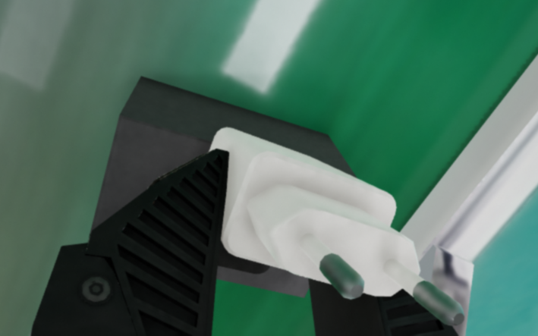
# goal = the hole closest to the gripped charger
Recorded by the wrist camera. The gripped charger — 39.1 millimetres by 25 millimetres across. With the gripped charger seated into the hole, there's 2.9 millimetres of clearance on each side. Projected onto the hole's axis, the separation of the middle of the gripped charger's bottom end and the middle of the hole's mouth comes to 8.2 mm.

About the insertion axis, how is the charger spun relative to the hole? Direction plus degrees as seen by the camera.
CW 4°

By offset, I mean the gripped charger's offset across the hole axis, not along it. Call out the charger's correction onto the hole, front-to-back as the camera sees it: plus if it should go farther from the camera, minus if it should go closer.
+28.2 mm

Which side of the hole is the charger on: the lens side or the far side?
the lens side

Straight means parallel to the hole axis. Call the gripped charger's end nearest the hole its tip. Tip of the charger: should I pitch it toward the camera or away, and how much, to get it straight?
Toward, 14°

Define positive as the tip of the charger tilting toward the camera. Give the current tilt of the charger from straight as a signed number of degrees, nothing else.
-14

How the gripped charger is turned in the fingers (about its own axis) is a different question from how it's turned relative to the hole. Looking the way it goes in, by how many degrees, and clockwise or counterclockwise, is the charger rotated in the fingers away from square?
It's rotated 2° counterclockwise away from square.

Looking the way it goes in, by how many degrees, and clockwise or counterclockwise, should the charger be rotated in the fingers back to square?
It should be rotated 2° clockwise back to square.

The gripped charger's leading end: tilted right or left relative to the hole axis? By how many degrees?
Left, 10°

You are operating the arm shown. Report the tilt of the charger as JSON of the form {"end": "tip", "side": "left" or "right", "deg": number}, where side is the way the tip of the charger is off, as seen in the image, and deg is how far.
{"end": "tip", "side": "left", "deg": 10}
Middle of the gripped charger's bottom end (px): x=258, y=175
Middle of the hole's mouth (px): x=226, y=234
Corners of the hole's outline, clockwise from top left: x=181, y=186, x=293, y=216, x=266, y=276, x=159, y=252
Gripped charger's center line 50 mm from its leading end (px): x=311, y=221
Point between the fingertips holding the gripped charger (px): x=271, y=204
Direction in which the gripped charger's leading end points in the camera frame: [-0.24, -0.16, 0.96]
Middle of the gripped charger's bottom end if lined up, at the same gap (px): x=227, y=247
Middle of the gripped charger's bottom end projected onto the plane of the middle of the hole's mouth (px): x=256, y=165
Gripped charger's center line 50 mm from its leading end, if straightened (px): x=280, y=272
